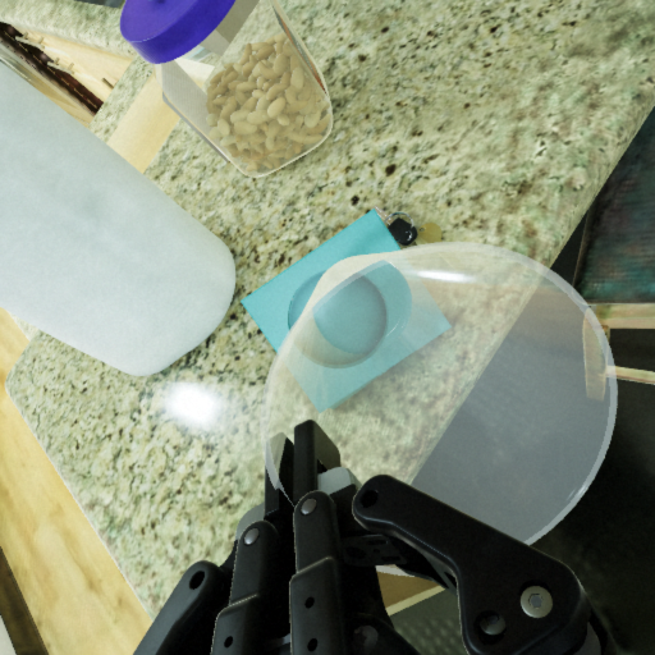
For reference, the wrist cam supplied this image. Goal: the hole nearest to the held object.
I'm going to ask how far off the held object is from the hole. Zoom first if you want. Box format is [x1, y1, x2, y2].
[210, 150, 520, 460]
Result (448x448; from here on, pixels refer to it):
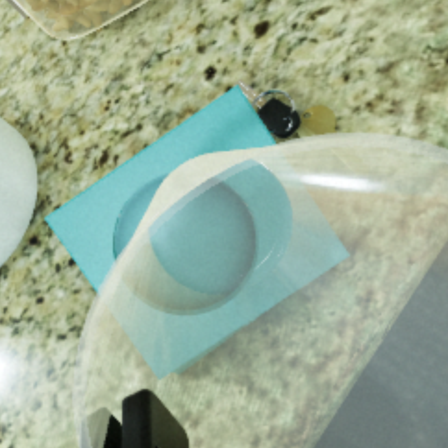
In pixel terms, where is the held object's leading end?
(219, 223)
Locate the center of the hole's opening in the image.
(185, 244)
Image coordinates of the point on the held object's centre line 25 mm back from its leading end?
(227, 234)
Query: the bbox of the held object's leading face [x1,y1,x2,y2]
[153, 156, 285, 287]
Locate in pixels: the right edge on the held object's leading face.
(285, 222)
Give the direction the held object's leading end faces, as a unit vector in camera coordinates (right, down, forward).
[-0.06, -0.24, 0.97]
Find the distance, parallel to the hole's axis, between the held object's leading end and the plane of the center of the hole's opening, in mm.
Can't tell exactly when looking along the axis: about 0 to 32 mm. A side view would settle it.
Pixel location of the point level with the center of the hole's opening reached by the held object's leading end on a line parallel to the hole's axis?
(219, 222)
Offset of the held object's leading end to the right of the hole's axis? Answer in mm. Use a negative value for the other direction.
15.9
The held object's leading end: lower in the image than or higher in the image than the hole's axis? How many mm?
10.7 mm higher
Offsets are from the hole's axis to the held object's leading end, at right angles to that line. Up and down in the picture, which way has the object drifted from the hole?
Up
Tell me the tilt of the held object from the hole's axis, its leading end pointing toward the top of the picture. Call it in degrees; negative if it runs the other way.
6
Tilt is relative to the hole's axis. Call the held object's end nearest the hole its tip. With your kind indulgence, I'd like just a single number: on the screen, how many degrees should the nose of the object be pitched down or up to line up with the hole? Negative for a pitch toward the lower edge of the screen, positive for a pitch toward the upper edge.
-6°
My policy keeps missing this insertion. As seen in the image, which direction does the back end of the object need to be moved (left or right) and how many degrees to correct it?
Left, 4 degrees
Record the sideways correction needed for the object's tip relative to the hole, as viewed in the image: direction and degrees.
Right, 4°
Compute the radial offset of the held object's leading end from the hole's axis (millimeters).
19.2
